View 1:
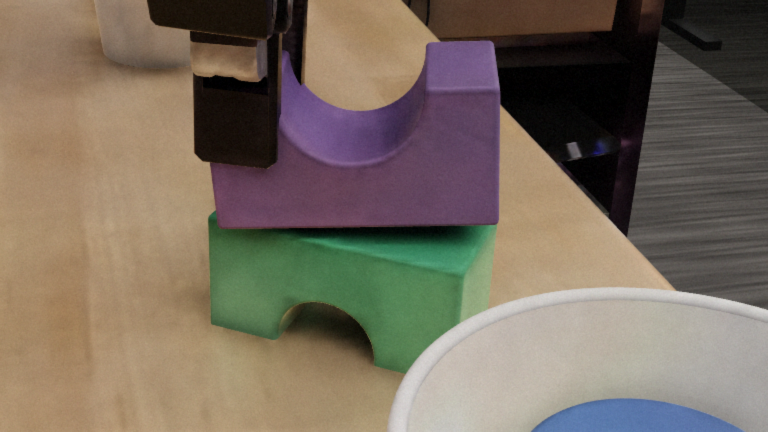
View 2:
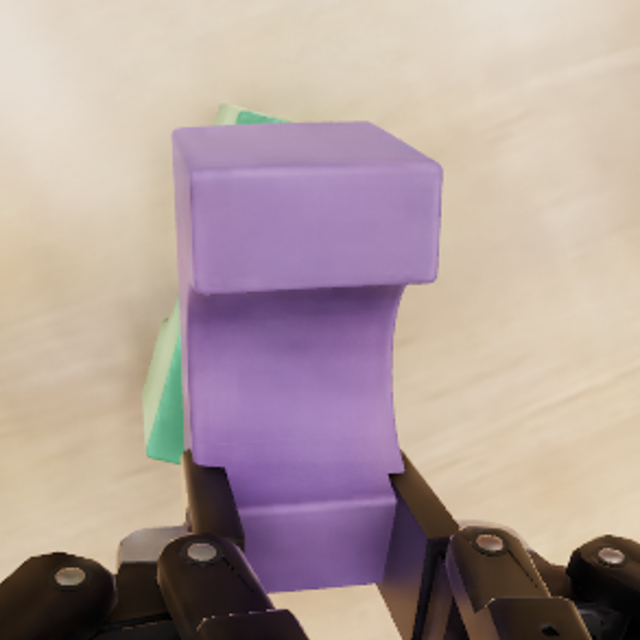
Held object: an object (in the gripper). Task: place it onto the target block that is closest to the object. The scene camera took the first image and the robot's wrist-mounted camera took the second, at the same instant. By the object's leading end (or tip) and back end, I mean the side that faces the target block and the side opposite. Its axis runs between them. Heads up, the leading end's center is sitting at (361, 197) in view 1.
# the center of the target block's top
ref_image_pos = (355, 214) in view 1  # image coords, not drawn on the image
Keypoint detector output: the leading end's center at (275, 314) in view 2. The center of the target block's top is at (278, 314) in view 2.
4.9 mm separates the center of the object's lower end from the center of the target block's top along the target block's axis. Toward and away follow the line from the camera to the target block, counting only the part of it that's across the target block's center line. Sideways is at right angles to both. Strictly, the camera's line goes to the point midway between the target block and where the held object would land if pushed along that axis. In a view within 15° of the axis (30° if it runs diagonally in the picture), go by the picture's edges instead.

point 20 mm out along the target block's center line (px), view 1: (357, 149)
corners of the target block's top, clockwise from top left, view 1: (205, 215), (263, 165), (500, 213), (463, 273)
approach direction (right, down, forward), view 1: [-0.05, 0.89, 0.46]
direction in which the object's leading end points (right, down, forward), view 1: [0.04, 0.88, 0.46]
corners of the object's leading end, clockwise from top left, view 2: (170, 126), (372, 119), (357, 473), (185, 485)
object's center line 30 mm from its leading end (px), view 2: (306, 380)
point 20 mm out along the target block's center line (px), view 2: (296, 345)
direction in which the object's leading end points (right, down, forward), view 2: [0.01, -0.44, 0.90]
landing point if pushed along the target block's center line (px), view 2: (271, 307)
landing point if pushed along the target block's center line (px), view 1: (360, 212)
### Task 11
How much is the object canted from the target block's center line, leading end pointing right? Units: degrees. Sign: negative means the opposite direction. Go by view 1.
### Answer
5.2
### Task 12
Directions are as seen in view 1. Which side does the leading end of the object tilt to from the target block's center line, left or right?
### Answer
right
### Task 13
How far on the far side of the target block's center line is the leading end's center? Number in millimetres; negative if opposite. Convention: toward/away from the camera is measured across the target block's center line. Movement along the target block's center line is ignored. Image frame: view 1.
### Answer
1.4
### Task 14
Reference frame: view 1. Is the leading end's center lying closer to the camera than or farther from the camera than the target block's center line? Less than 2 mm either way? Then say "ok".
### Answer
ok
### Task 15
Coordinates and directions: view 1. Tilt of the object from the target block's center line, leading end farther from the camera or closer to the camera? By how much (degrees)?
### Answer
farther, 0.4°
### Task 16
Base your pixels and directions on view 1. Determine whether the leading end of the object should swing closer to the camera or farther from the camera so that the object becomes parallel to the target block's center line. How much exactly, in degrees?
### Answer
closer, 0.4°
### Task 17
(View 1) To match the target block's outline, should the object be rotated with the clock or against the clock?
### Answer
with
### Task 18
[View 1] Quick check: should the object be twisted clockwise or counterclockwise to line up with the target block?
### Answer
clockwise
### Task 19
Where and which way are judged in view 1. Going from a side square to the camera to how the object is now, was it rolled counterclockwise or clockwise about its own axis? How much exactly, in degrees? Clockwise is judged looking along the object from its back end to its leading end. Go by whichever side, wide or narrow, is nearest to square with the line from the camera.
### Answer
clockwise, 5.1°
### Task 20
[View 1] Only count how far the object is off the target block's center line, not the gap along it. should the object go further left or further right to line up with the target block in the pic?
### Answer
further left
